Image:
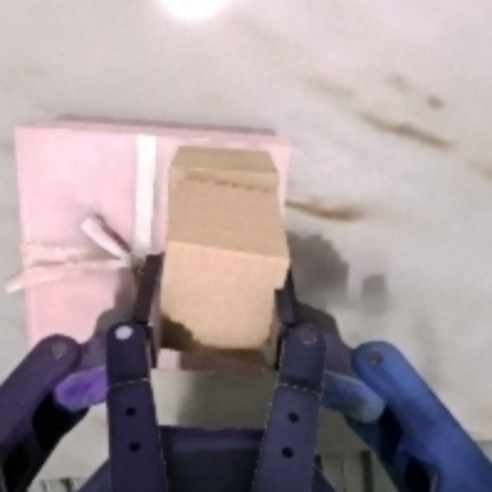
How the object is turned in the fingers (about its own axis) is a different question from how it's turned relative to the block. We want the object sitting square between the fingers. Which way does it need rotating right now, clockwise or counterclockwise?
It needs rotating counterclockwise, by 10°.
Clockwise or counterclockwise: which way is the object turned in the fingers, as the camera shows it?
clockwise
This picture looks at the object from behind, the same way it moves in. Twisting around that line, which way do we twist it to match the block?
Counterclockwise.
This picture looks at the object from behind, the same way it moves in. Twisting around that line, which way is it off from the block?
Clockwise.
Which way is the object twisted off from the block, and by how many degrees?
Clockwise, 6°
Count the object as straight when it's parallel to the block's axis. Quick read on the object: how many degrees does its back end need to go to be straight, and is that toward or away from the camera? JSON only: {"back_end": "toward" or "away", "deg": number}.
{"back_end": "toward", "deg": 10}
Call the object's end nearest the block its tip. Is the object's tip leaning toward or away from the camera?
It's leaning toward the camera.
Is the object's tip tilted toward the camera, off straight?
Yes.
